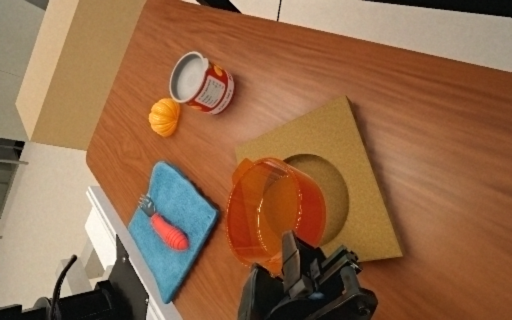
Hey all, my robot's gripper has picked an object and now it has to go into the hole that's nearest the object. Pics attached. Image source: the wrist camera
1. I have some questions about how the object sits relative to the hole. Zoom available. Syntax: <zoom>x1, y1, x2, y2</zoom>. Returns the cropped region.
<zoom>190, 90, 410, 310</zoom>
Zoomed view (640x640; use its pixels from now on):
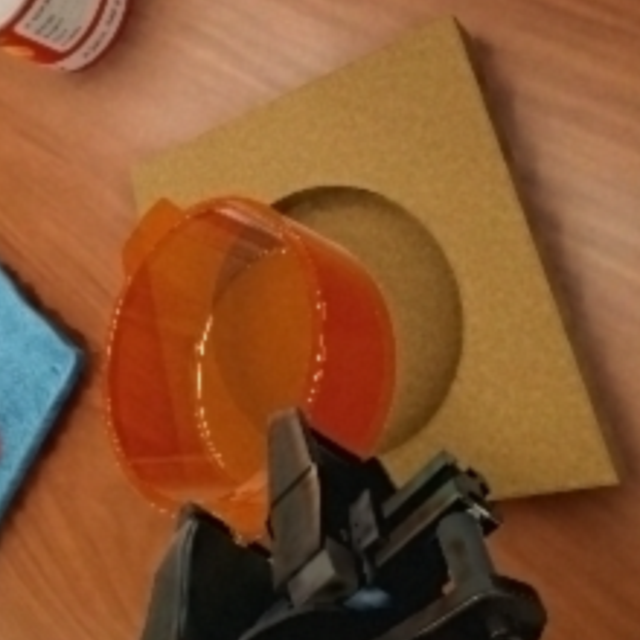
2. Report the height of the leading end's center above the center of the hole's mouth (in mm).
13.1
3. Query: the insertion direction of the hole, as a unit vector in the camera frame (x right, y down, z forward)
[0.58, 0.15, 0.80]
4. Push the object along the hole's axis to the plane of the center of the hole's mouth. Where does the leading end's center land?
[305, 366]
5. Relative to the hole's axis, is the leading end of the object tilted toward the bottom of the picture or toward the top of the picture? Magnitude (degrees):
10° down
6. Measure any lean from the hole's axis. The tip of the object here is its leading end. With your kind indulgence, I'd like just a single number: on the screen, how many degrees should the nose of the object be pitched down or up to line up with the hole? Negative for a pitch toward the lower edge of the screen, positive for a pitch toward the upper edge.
+10°
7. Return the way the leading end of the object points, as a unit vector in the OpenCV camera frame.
[0.73, 0.29, 0.62]
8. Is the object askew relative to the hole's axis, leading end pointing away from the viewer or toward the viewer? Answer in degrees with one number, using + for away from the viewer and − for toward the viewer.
-13
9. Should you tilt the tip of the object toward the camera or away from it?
away
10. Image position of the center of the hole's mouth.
[323, 319]
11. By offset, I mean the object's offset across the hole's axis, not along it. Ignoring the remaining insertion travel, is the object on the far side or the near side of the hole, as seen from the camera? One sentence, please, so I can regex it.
It is on the far side.
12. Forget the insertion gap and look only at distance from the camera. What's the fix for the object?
Move it toward the camera.
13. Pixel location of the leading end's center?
[285, 367]
